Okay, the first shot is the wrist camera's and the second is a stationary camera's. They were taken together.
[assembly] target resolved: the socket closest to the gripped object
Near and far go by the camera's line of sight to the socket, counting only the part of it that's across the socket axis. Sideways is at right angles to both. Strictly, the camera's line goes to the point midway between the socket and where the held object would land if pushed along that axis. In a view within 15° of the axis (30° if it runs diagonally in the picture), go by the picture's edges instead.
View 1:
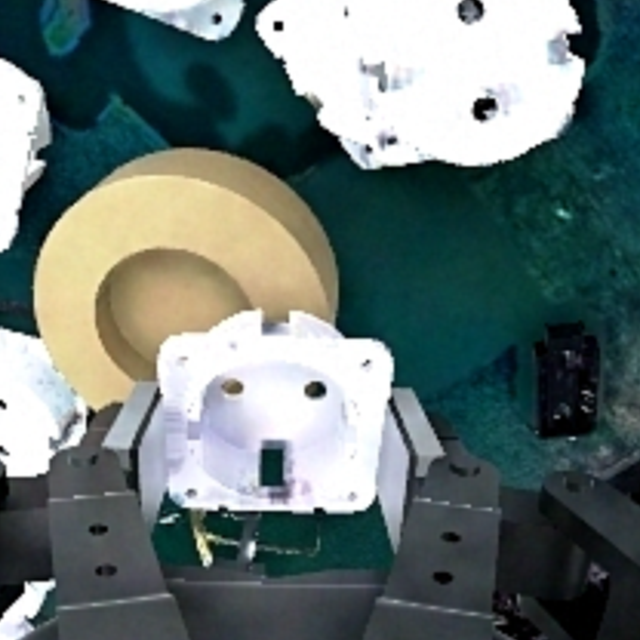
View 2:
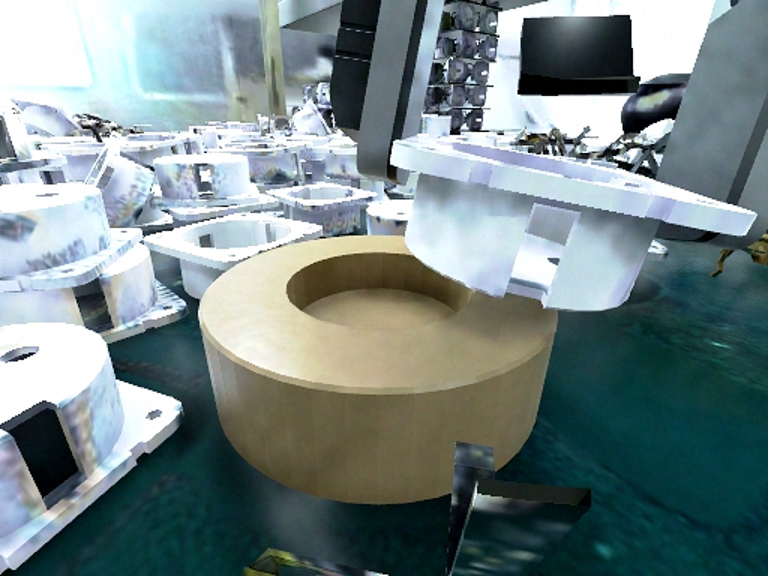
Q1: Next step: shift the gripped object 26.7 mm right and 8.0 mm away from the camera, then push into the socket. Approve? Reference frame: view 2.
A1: Not yet. That move goes the wrong way. Tilt the gripped object's back end 9° left, pivoting on its leading end. Move the gripped object 26.7 mm left and 8.0 mm away from the camera. Then push it straight in.
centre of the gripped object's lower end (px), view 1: (274, 386)
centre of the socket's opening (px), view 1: (173, 327)
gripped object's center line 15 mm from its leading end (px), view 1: (273, 424)
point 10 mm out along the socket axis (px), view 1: (162, 347)
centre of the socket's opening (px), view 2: (379, 282)
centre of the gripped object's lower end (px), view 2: (508, 260)
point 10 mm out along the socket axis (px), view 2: (379, 241)
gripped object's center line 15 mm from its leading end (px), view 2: (534, 182)
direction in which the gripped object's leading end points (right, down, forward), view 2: [-0.16, 0.89, 0.42]
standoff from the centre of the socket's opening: 10.4 mm
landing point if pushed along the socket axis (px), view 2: (501, 307)
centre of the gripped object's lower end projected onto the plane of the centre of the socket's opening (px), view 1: (280, 363)
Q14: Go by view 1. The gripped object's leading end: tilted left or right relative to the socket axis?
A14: left
